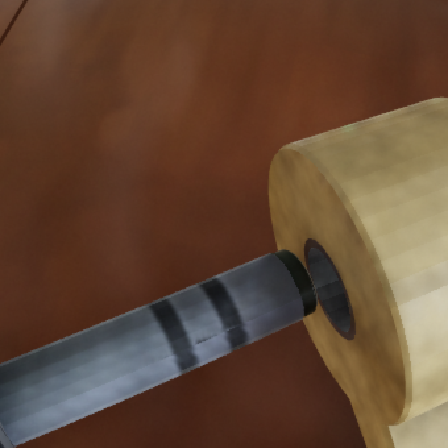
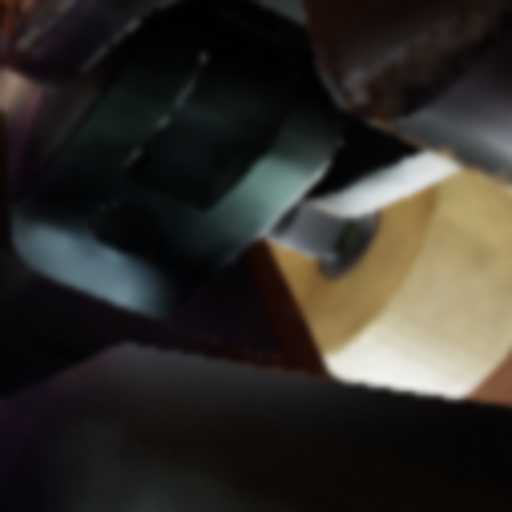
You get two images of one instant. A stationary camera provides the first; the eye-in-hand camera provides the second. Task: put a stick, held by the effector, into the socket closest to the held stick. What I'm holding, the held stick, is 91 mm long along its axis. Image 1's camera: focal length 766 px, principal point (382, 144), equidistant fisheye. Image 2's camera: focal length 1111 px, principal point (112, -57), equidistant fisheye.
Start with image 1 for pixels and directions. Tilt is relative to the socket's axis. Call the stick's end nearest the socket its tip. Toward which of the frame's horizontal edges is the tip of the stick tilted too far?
Toward the top edge

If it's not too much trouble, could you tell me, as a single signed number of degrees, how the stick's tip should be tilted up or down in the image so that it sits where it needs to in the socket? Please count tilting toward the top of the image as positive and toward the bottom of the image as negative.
-3°

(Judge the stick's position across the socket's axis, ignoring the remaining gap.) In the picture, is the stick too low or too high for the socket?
It's too high in the picture.

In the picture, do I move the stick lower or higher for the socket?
Move it lower in the picture.

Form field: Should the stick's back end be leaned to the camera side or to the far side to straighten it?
The back end should be leaned 5° to the far side.

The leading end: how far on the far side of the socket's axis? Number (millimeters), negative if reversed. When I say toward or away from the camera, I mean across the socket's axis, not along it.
-2

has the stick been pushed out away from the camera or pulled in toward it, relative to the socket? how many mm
pulled in toward the camera, 2 mm
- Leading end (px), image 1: (301, 279)
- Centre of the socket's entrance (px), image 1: (328, 290)
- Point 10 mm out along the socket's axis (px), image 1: (245, 322)
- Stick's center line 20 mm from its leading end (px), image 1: (129, 354)
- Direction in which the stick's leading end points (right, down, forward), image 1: [0.81, -0.31, 0.50]
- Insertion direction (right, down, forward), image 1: [0.87, -0.29, 0.41]
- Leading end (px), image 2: (340, 234)
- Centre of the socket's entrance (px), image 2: (348, 238)
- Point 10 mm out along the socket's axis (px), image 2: (288, 204)
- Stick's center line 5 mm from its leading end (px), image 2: (307, 221)
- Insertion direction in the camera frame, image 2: [0.83, 0.52, 0.21]
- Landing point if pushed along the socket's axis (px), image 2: (357, 244)
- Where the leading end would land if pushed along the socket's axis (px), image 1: (326, 270)
